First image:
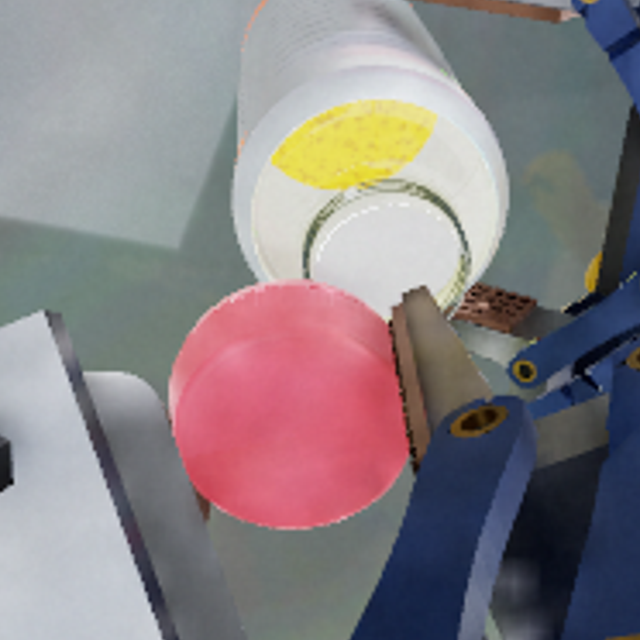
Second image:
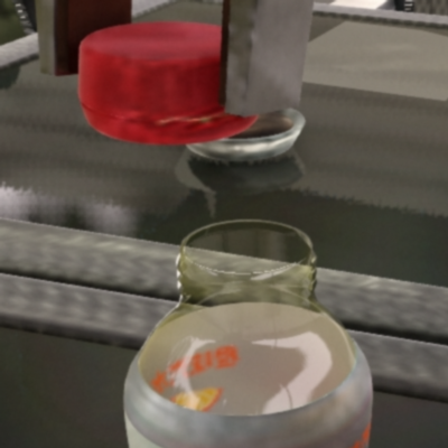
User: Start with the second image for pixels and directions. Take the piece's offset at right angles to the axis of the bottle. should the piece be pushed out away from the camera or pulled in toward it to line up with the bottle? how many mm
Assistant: pulled in toward the camera, 13.3 mm

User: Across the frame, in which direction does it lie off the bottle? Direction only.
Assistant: left

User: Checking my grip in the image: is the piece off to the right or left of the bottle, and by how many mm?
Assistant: Left, 14.8 mm
